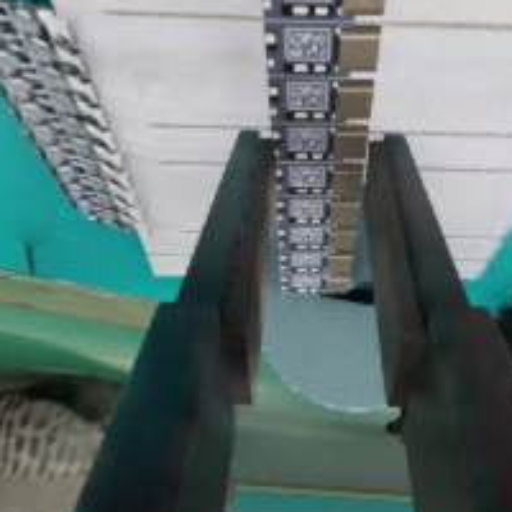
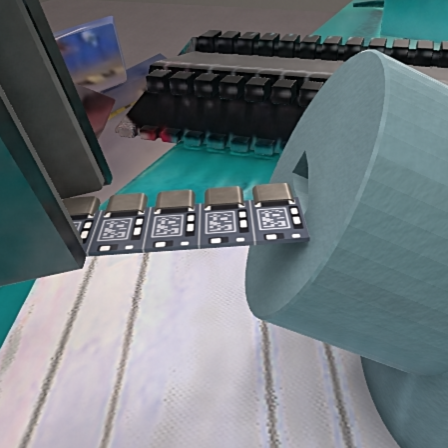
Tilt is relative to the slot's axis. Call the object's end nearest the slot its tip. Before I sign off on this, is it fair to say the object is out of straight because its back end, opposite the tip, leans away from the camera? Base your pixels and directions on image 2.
Yes
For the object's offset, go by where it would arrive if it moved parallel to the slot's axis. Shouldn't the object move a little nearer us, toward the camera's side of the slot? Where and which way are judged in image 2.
No
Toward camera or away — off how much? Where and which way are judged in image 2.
11.8 mm toward the camera.
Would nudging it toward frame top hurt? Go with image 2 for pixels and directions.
No
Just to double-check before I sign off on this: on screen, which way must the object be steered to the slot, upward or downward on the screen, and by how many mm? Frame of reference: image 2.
Upward, 5.6 mm
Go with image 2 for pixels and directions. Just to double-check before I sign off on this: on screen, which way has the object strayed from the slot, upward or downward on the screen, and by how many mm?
Downward, 5.6 mm
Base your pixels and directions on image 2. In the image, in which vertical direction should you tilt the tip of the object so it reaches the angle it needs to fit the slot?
Down
